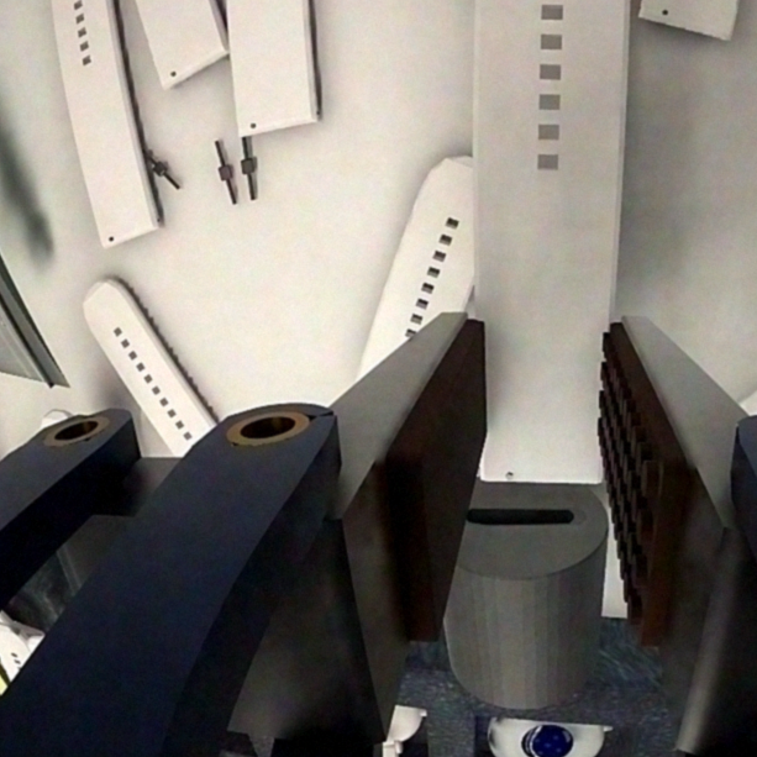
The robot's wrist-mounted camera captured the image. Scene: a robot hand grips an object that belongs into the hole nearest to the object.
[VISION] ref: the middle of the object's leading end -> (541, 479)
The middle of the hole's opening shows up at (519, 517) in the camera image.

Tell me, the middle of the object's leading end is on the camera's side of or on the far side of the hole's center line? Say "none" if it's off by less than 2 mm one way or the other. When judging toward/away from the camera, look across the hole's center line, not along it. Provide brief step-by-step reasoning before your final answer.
Leading end at (541, 479), hole at (519, 517)
Gap along the axis ≈ 15.8 mm
Pushed straight in, it lands at (541, 547)
Its miss has a component of 30.4 px towards the camera
Scale that way ≈ 3.08 px/mm
Offset = 30.4 / 3.08 = 9.9 mm
Answer: Camera's side

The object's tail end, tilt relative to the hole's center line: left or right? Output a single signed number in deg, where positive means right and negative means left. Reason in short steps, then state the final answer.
Leading end at (541, 479)
50 mm back along its center line: (547, 194)
If it were straight, that would be at (542, 194)
The difference has a component of 5.1 px right
At about 6.87 px/mm, that's 5.1 / 6.87 = 0.7 mm
Its tail end leans asin(0.7 / 50) = 1° that way, so its leading end points left
Answer: +1
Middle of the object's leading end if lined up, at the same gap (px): (517, 451)
